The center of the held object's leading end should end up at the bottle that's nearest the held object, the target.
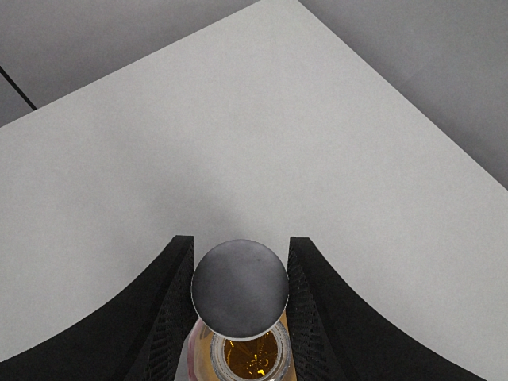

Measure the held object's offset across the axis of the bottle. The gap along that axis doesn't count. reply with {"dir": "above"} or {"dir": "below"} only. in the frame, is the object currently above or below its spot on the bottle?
{"dir": "above"}
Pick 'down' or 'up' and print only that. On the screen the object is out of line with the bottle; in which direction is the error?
up
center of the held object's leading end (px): [241, 292]
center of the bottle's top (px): [249, 345]
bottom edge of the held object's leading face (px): [240, 341]
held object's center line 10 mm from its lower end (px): [240, 286]
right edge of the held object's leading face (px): [286, 292]
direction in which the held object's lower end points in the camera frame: [-0.01, 0.44, 0.90]
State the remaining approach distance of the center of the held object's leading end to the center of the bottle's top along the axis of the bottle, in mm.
Can't tell exactly from nearly end-on: probably 0 to 14 mm. A look from the side would settle it.
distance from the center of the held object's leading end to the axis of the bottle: 16.1 mm
